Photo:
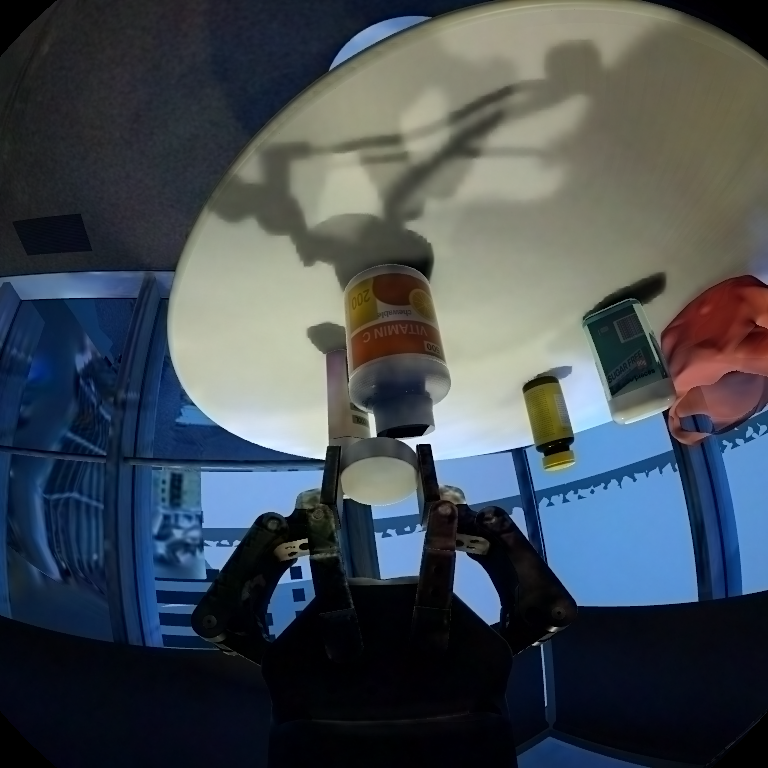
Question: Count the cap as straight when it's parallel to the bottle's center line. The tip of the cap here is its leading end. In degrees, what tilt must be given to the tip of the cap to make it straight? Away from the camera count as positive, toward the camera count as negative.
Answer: -32°
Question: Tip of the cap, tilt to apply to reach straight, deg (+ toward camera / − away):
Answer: 32°
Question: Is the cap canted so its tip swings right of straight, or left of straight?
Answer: Right
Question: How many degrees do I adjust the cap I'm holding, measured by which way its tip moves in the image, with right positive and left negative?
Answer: -2°
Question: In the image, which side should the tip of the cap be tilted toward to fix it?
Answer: Left
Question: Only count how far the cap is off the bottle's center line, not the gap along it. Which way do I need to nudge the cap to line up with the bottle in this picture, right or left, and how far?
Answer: Right, 15.8 mm
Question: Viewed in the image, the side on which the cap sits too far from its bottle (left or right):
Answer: Left
